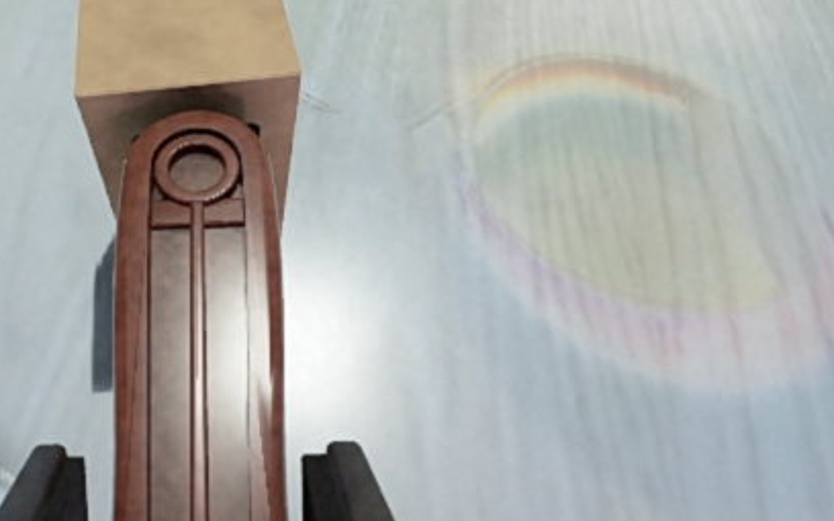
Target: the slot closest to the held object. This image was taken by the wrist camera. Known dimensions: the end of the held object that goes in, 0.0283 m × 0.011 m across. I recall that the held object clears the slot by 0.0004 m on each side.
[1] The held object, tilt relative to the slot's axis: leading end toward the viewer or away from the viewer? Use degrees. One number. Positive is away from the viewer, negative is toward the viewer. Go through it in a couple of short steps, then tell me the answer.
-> If it were straight, the held object would be seen about 51° from end-on
It's seen about 50° from end-on
Its tail end leans 51 - 50 = 1° toward the viewer, so its leading end points away from the viewer
Answer: 1

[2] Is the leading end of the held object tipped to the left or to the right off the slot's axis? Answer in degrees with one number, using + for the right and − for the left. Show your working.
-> Leading end at (197, 123)
50 mm back along its center line: (198, 374)
If it were straight, that would be at (225, 374)
The difference has a component of 26.8 px to the left
At about 6.53 px/mm, that's 26.8 / 6.53 = 4.1 mm
Its tail end leans asin(4.1 / 50) = 5° that way, so its leading end points to the right
Answer: 5

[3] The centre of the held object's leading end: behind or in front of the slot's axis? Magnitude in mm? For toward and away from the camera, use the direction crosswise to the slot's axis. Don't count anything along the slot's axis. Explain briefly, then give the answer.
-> Leading end at (197, 123), slot at (196, 144)
Gap along the axis ≈ 4.6 mm
Pushed straight in, it lands at (195, 106)
Its miss has a component of 38.4 px toward the viewer
Scale that way ≈ 2.84 px/mm
Offset = 38.4 / 2.84 = 13.5 mm
Answer: in front, 13.5 mm
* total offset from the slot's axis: 13.5 mm
